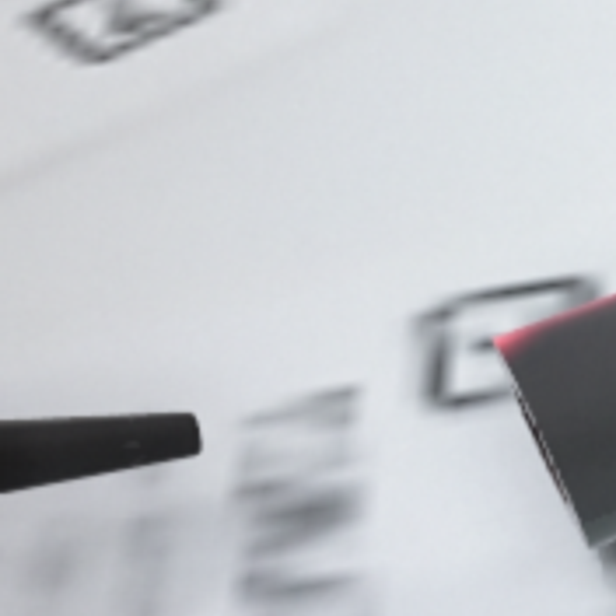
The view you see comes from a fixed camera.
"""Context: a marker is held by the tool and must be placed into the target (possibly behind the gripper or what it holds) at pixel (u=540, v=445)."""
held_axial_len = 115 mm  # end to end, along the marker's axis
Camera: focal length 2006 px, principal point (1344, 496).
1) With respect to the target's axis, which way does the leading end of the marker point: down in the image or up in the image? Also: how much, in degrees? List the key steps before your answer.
Leading end at (198, 433)
10 mm back along its center line: (15, 455)
If it were straight, that would be at (30, 494)
The difference has a component of 41.4 px up in the image
At about 16.66 px/mm, that's 41.4 / 16.66 = 2.5 mm
Its rear end leans asin(2.5 / 10) = 14° that way, so its leading end points down in the image
Answer: 14° down

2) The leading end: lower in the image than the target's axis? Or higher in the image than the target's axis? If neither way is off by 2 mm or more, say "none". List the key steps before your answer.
Leading end at (198, 433), target at (540, 445)
Gap along the axis ≈ 18.4 mm
Pushed straight in, it lands at (484, 328)
Its miss has a component of 129.2 px up in the image
Scale that way ≈ 15.19 px/mm
Offset = 129.2 / 15.19 = 8.5 mm
Answer: higher

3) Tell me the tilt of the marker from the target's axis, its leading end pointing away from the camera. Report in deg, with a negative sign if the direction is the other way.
12

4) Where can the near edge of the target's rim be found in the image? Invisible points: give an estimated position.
(544, 446)

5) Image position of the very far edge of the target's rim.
(537, 444)

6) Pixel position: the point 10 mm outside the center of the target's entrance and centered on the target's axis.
(388, 504)
